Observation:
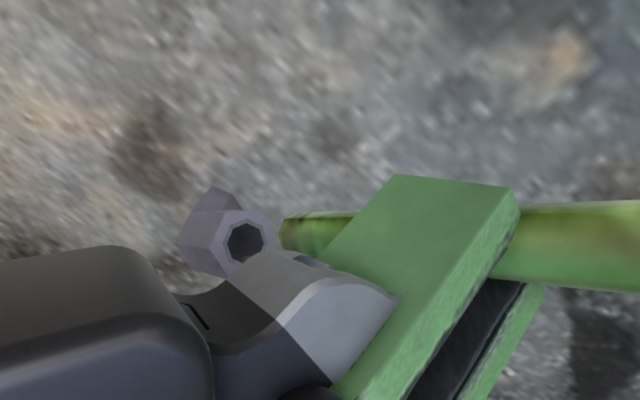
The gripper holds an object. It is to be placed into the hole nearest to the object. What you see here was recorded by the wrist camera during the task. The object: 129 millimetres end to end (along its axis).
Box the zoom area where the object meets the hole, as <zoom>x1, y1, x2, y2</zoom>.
<zoom>190, 130, 410, 350</zoom>
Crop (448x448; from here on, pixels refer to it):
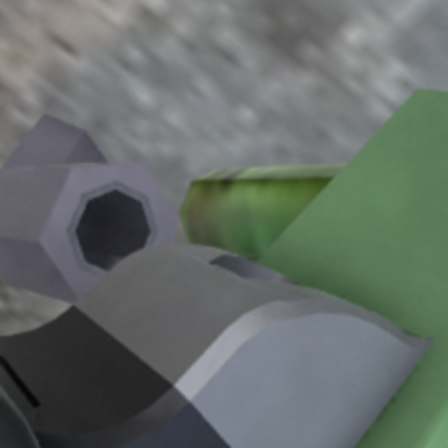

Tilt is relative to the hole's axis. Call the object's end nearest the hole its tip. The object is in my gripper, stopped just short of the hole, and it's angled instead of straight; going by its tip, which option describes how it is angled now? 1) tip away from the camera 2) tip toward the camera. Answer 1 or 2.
2

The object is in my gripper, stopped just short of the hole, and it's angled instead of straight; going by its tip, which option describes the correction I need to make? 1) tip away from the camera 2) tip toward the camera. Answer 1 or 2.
1

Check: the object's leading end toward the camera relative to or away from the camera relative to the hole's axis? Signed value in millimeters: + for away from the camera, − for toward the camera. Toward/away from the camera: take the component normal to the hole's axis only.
-3.9

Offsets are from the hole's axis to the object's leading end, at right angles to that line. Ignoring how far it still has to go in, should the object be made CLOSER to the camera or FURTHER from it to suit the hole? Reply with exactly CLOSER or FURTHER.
FURTHER

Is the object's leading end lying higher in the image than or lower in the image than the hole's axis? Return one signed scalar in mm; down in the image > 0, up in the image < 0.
-3.8

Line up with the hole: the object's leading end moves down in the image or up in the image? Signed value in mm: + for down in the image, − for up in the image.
3.8

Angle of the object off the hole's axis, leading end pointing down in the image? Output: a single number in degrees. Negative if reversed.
1
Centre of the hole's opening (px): x=114, y=230
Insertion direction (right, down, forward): [-0.64, 0.05, 0.77]
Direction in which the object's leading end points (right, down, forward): [-0.69, 0.05, 0.72]
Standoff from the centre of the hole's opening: 35.0 mm
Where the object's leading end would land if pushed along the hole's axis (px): x=96, y=208
